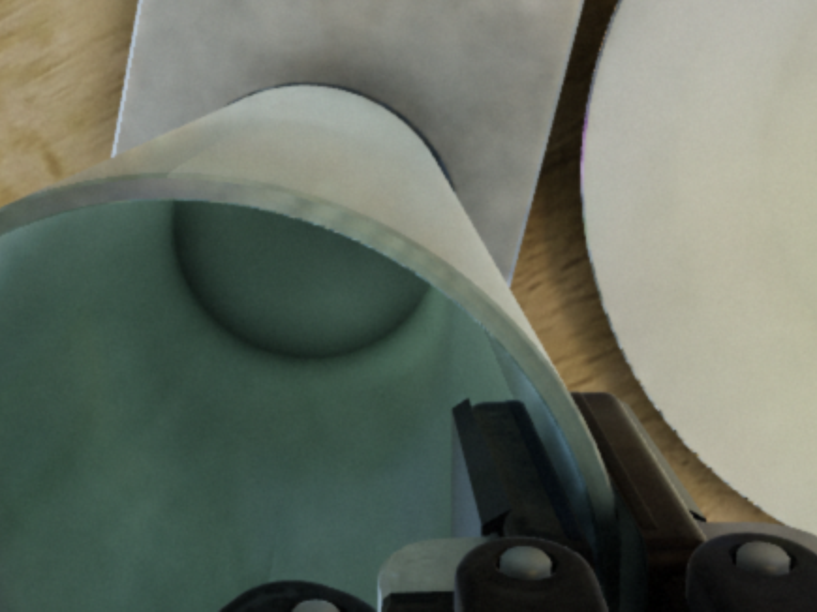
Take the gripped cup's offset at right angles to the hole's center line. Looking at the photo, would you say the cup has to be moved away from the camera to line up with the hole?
Yes

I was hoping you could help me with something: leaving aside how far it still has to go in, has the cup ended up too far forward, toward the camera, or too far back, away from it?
forward

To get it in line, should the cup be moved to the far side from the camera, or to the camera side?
To the far side from the camera, 3 mm.
